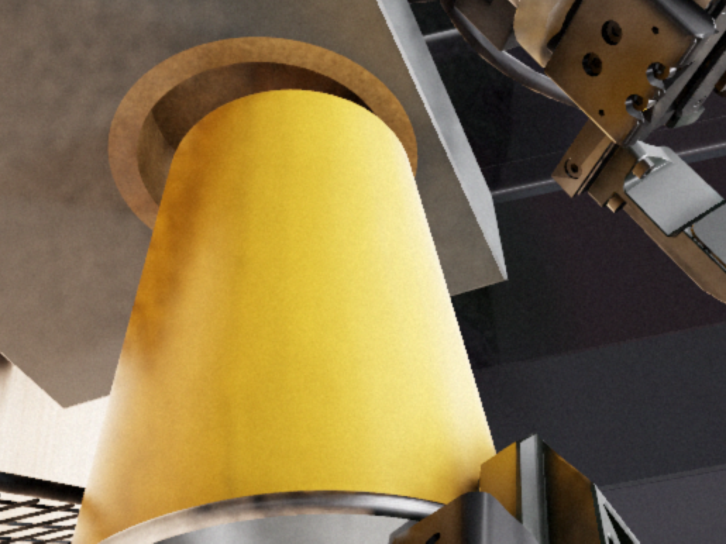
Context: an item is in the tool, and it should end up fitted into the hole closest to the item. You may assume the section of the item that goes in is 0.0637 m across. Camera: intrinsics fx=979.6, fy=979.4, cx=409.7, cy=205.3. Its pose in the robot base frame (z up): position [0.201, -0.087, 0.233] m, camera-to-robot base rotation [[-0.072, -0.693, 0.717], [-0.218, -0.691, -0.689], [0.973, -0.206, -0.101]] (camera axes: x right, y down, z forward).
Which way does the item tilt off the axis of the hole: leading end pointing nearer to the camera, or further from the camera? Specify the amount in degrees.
0°
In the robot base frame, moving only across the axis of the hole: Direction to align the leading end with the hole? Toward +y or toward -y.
-y
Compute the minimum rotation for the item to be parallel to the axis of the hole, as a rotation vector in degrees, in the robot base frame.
[0, -1, -1]
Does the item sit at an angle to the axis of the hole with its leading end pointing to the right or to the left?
left
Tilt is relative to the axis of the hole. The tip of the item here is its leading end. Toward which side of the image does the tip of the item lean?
Left
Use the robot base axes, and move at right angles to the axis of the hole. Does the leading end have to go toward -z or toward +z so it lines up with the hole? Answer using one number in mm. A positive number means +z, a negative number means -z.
-7
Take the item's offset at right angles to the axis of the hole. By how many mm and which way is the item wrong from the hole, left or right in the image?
7 mm right
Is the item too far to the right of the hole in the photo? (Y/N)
Y
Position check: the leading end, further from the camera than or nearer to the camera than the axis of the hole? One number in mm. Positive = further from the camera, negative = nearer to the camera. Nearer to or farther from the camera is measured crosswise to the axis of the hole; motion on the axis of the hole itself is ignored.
-3
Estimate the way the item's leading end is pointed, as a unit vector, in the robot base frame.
[1.00, 0.01, -0.03]
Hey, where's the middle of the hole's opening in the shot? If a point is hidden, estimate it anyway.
(265, 164)
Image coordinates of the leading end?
(291, 179)
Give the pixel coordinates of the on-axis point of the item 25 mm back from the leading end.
(293, 252)
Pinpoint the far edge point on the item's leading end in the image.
(288, 258)
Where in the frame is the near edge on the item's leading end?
(296, 85)
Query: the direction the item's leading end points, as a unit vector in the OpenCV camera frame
[-0.10, -0.70, 0.71]
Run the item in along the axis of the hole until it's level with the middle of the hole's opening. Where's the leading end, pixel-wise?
(292, 155)
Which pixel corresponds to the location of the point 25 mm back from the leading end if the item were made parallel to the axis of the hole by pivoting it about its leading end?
(290, 251)
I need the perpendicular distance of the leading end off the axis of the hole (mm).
8
